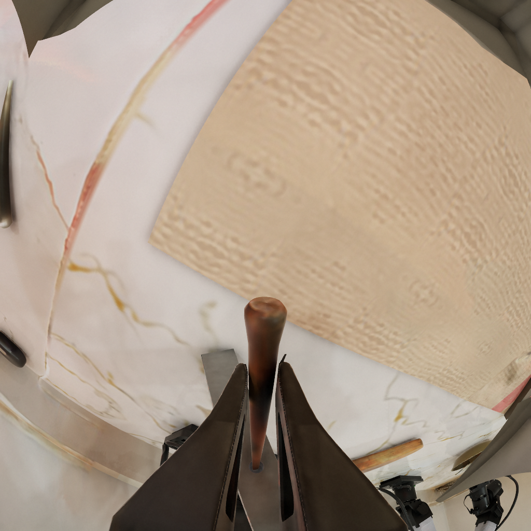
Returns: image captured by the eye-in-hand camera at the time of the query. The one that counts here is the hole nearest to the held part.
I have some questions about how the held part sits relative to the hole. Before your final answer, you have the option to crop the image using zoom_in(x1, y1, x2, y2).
zoom_in(210, 430, 310, 530)
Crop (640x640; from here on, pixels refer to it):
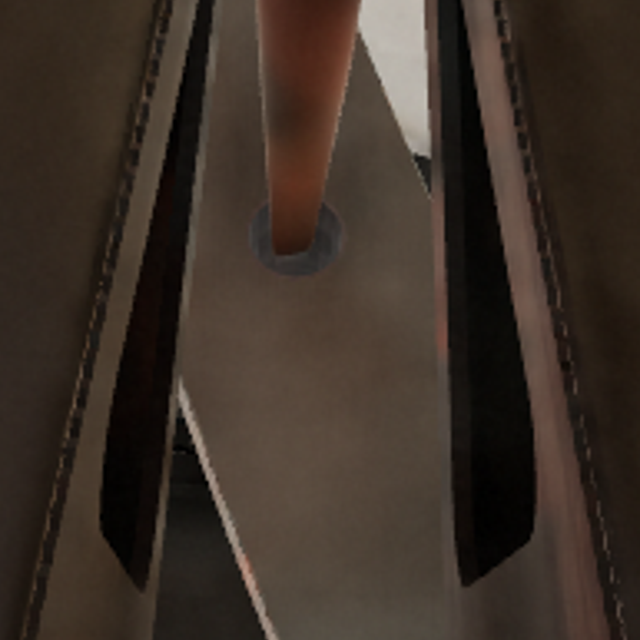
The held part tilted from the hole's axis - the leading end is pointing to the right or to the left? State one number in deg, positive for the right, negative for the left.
-0.5
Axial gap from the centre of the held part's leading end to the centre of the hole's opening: 0.15 cm
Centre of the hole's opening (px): [295, 235]
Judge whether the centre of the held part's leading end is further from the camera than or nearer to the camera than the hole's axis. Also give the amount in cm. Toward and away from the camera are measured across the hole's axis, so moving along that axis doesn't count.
Nearer, 0.22 cm
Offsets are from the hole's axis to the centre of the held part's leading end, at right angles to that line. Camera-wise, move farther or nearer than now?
Farther
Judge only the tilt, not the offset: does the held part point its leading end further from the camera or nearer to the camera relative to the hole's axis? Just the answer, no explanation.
Nearer
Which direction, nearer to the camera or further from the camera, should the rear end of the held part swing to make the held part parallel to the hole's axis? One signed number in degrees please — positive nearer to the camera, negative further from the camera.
11.5
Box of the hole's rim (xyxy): [249, 195, 342, 276]
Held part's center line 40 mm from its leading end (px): [310, 21]
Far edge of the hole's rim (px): [298, 195]
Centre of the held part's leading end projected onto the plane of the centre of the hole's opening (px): [292, 256]
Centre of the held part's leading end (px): [292, 252]
